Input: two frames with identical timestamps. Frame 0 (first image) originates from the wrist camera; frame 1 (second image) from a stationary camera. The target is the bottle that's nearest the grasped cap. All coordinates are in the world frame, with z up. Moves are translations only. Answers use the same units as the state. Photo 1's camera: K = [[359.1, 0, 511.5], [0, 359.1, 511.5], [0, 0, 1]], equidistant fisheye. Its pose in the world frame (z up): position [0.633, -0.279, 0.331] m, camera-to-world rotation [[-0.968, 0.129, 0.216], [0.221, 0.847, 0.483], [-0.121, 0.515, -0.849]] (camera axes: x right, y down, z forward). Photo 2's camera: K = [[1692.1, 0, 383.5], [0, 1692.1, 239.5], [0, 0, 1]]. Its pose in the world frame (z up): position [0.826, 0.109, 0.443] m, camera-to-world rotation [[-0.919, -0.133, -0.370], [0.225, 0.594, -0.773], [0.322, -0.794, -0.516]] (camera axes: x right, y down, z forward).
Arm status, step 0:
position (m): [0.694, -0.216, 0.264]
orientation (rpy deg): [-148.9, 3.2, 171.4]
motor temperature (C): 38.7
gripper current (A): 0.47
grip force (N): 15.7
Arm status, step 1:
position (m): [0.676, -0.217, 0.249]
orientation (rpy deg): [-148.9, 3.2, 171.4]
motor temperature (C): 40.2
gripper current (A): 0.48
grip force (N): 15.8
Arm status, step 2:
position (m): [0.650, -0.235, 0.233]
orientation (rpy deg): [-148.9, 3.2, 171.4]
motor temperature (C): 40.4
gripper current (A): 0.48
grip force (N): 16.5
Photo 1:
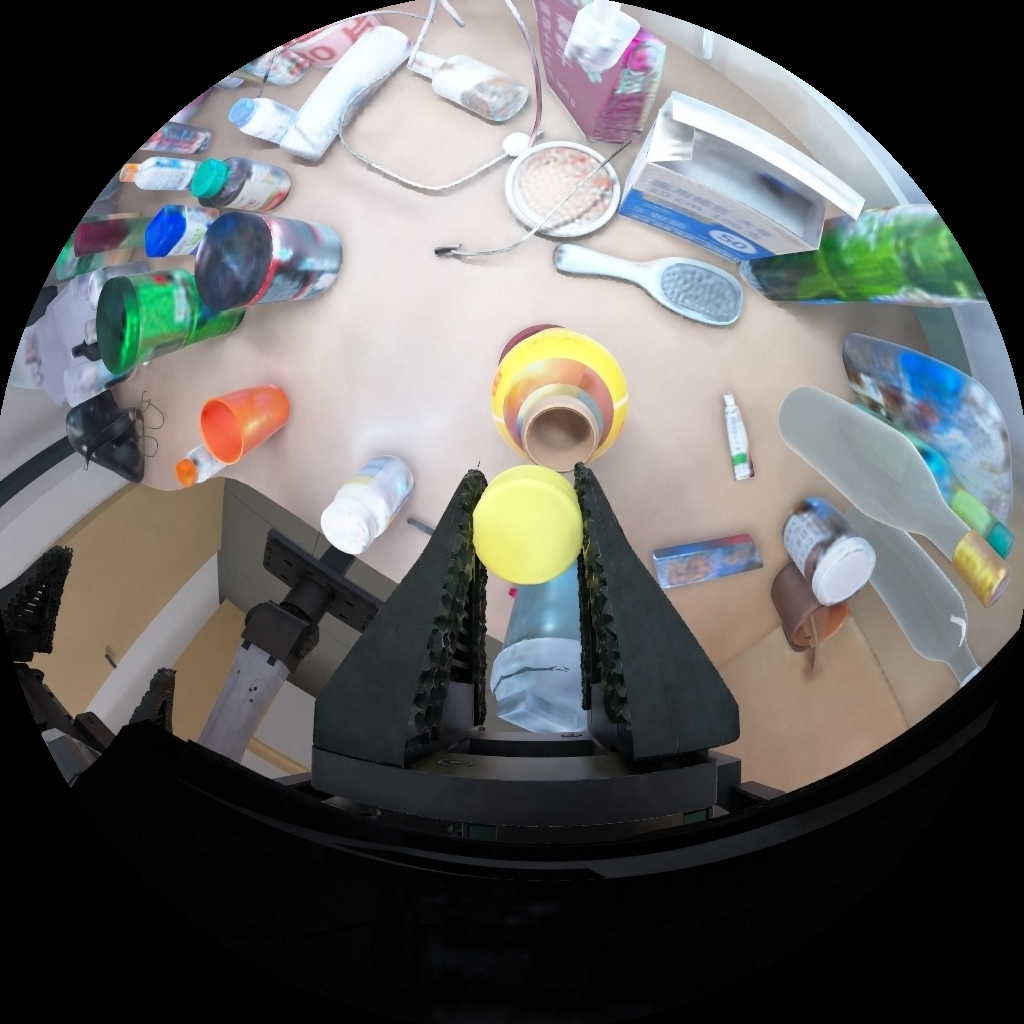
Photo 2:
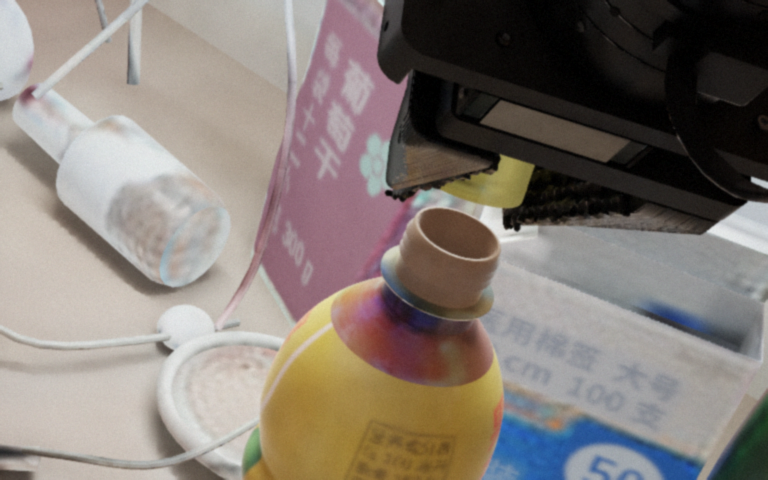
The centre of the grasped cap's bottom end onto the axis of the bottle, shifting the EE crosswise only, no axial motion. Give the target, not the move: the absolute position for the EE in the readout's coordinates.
[0.639, -0.248, 0.233]
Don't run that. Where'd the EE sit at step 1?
[0.676, -0.217, 0.249]
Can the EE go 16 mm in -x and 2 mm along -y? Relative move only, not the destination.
[-0.016, -0.002, 0.000]
